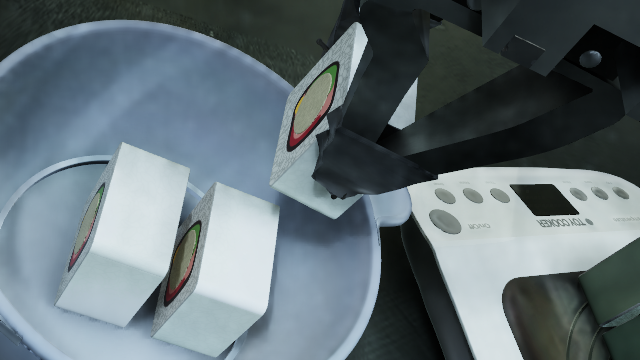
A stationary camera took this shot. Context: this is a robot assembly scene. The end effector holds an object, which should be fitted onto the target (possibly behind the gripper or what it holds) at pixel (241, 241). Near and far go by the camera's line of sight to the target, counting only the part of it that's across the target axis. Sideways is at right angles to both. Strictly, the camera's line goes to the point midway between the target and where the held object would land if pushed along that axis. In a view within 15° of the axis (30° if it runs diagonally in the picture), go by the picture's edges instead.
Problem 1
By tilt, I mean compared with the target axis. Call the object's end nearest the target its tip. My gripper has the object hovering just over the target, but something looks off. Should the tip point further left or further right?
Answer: Further right.
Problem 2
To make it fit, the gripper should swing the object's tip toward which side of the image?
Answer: Right
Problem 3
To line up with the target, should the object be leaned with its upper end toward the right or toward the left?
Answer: Its upper end should be leaned toward the left.
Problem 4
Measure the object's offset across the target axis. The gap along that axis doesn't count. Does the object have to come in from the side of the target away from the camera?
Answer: Yes
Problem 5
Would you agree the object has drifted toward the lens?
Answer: No
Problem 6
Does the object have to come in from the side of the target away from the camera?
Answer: Yes
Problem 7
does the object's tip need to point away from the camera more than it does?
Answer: yes
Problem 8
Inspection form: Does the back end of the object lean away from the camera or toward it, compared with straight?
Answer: The back end leans 3° away from the camera.
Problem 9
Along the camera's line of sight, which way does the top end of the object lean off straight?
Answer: Away from the camera
